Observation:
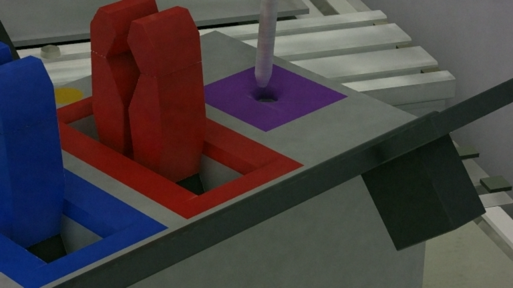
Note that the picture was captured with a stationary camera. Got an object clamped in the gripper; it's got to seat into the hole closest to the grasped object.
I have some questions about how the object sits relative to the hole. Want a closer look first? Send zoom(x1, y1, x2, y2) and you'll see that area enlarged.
zoom(200, 0, 340, 140)
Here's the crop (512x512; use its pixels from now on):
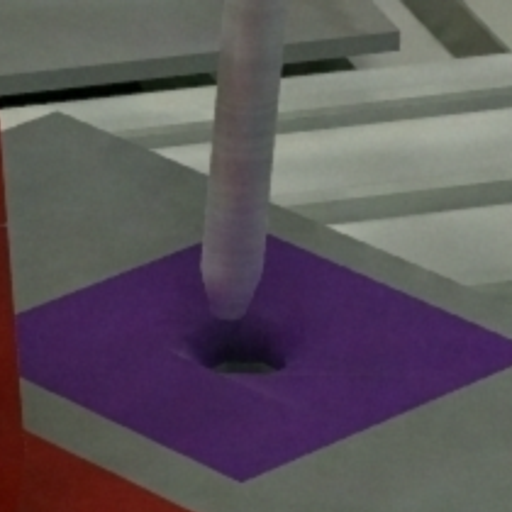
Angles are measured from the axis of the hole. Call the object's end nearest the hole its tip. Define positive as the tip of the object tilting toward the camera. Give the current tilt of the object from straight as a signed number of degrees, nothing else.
4
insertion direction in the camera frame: [-0.01, 0.89, 0.46]
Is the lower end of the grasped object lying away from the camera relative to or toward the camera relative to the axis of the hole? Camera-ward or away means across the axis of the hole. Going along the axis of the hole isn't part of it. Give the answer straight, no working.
away
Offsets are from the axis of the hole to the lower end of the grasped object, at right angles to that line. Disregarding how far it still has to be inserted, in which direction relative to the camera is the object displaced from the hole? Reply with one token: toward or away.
away
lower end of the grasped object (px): x=227, y=315
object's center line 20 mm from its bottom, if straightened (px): x=231, y=86
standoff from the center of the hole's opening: 1.5 mm
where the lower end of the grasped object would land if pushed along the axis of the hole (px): x=227, y=332
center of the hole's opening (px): x=244, y=347
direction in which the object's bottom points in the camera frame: [-0.08, 0.91, 0.41]
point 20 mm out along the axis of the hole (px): x=248, y=117
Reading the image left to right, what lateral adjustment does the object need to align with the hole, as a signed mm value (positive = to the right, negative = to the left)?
+1.4 mm
